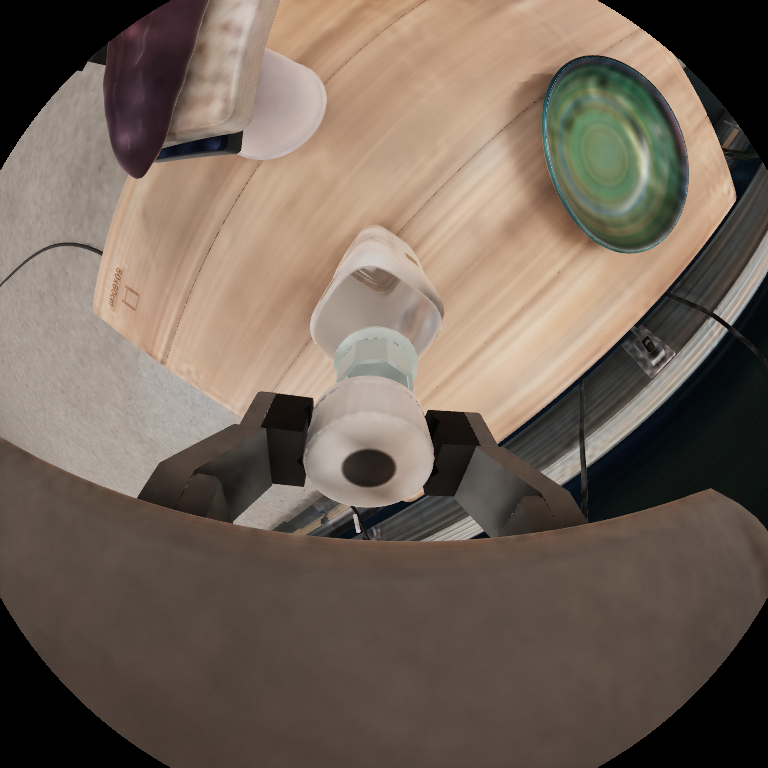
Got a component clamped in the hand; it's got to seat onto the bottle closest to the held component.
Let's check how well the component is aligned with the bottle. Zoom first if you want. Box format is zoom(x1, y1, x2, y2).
zoom(260, 260, 490, 490)
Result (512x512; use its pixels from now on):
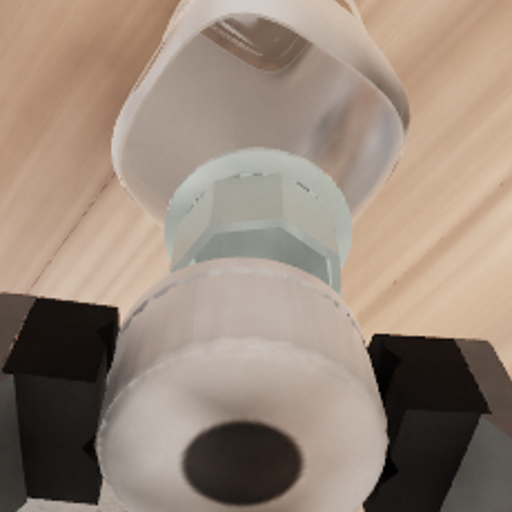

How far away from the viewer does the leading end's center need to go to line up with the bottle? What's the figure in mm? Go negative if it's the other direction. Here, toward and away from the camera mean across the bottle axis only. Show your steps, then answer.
Leading end at [240, 367], bottle at [257, 294]
Gap along the axis ≈ 16.3 mm
Pushed straight on, it lands at [243, 290]
Its miss has a component of 3.5 px toward the viewer
Scale that way ≈ 5.57 px/mm
Offset = 3.5 / 5.57 = 0.6 mm
Answer: 0.6

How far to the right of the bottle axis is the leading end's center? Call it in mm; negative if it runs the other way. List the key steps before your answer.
Leading end at [240, 367], bottle at [257, 294]
Gap along the axis ≈ 16.3 mm
Pushed straight on, it lands at [243, 290]
Its miss has a component of 14.4 px to the left
Scale that way ≈ 6.91 px/mm
Offset = 14.4 / 6.91 = 2.1 mm
Answer: -2.1

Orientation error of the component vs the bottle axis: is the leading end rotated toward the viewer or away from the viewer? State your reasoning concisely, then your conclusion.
Leading end at [240, 367]
10 mm back along its center line: [241, 419]
If it were straight, that would be at [238, 425]
The difference has a component of 5.8 px toward the viewer
At about 5.9 px/mm, that's 5.8 / 5.9 = 1.0 mm
Its tail end leans asin(1.0 / 10) = 6° that way, so its leading end points away from the viewer
Answer: Away
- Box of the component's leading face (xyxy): [115, 255, 364, 456]
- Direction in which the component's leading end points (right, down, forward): [-0.05, -0.49, 0.87]
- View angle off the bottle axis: 36°
